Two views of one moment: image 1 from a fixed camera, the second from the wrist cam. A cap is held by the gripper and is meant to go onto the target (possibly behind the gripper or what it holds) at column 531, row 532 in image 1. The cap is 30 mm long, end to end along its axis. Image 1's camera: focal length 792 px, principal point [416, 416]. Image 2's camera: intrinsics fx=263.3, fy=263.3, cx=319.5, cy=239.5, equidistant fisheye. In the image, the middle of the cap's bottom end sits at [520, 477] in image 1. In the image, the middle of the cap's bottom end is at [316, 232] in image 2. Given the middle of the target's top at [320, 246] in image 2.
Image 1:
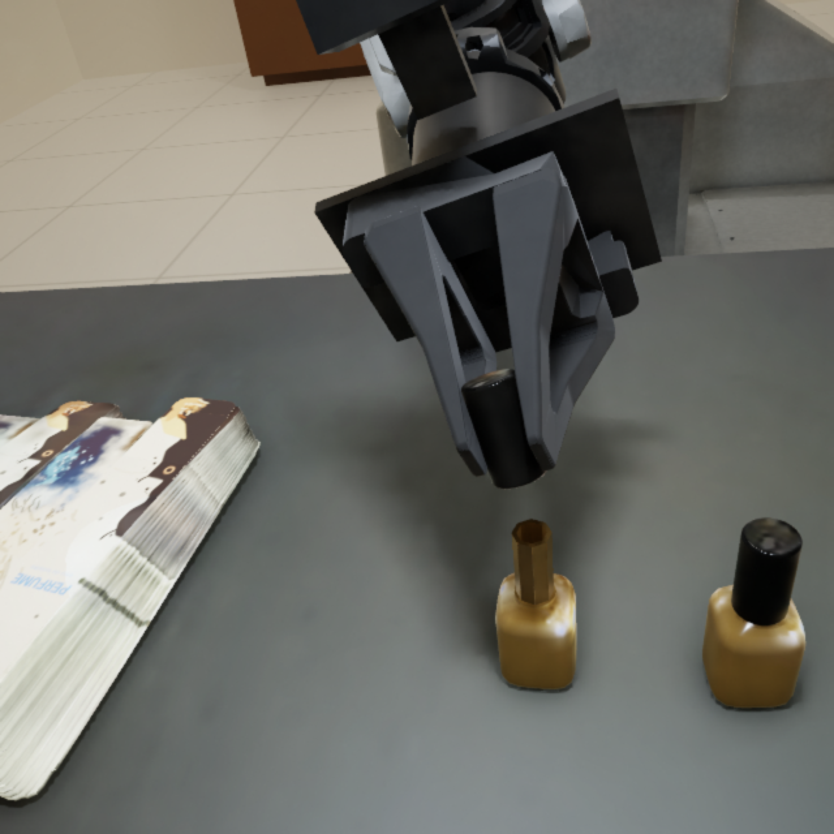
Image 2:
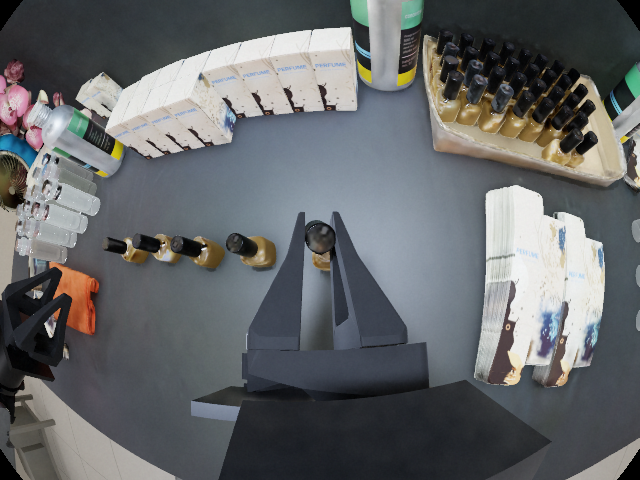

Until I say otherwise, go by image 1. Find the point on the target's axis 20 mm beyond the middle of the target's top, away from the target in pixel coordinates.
[528, 482]

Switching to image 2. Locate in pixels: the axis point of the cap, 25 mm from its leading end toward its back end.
[320, 237]

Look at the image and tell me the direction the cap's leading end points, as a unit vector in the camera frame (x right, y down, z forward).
[-0.09, -0.12, 0.99]

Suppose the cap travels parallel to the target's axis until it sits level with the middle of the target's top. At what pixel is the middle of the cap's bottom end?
[323, 240]

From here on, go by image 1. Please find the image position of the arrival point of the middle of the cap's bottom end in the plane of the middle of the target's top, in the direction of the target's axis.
[524, 542]

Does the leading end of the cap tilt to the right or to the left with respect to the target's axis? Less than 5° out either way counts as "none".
Right

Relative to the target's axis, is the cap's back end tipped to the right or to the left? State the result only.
Left

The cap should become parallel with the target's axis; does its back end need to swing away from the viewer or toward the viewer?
Toward

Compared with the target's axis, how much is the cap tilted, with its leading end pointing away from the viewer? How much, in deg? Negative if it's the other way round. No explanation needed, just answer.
-20.0

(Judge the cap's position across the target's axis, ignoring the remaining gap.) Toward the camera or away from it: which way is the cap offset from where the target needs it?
Toward

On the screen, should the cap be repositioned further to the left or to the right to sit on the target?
It should be repositioned further to the right.
